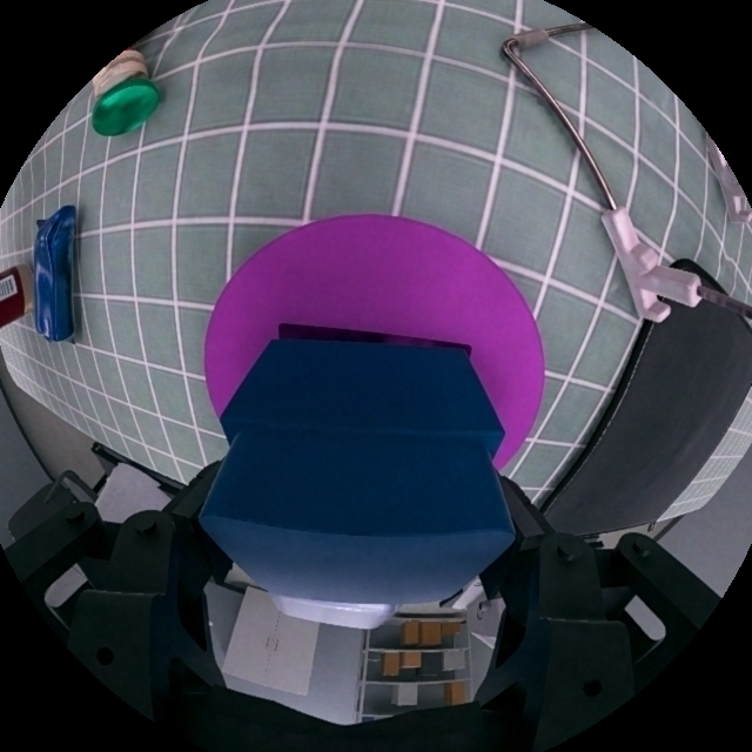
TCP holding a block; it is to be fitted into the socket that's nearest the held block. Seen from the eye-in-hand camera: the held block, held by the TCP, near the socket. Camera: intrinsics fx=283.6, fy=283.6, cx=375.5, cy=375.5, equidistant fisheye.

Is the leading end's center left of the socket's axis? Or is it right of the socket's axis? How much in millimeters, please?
Left, 0.6 mm
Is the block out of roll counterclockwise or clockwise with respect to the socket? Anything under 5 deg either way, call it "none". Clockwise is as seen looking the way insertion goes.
none
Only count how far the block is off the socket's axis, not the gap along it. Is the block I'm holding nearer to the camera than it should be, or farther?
It's nearer than it should be.
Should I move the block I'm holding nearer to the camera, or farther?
I should move it farther.
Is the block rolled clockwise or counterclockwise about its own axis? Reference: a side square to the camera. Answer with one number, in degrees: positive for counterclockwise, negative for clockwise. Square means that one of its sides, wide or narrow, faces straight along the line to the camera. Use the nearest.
1
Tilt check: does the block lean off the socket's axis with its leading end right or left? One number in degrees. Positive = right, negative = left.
-4
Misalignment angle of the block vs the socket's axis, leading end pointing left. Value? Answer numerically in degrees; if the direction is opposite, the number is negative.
4
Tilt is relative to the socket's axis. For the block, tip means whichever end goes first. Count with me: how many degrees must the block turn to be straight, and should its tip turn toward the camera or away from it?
4 degrees, away from the camera.
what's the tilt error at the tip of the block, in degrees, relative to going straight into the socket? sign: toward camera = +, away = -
+4°
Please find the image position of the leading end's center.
(363, 419)
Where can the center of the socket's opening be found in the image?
(366, 413)
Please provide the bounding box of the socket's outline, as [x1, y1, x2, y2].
[278, 322, 473, 478]
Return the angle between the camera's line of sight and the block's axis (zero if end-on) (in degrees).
42 deg
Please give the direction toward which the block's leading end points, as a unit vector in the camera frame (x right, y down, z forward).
[0.01, -0.55, 0.84]
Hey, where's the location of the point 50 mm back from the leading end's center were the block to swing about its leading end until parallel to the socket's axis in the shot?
(343, 541)
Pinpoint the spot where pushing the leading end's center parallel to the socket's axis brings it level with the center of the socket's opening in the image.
(365, 411)
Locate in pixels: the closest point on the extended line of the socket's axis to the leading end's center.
(365, 421)
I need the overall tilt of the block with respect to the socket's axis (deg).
5 deg
